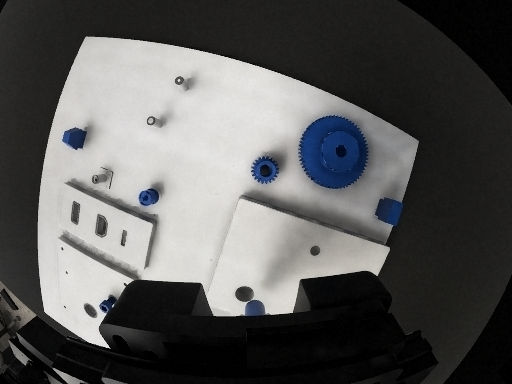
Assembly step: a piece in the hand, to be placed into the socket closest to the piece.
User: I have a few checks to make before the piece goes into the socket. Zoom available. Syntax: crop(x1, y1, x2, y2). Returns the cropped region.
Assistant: crop(210, 260, 310, 360)
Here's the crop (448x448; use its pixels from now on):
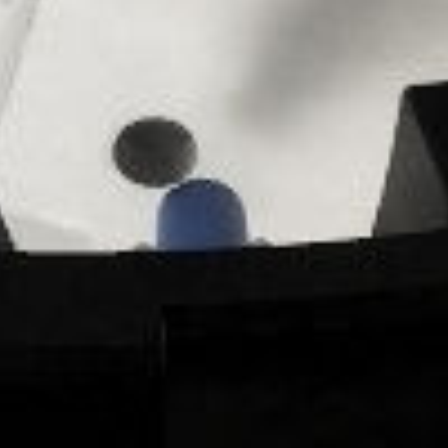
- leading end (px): (201, 217)
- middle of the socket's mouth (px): (155, 153)
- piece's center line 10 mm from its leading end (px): (202, 238)
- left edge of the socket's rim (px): (112, 152)
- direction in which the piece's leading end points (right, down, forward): [-0.02, 0.12, 0.99]
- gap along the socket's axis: 22.2 mm
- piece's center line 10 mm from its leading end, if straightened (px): (202, 250)
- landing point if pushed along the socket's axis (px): (199, 153)
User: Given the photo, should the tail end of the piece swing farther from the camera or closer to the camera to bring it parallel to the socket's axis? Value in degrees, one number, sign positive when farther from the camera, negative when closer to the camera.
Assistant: 13
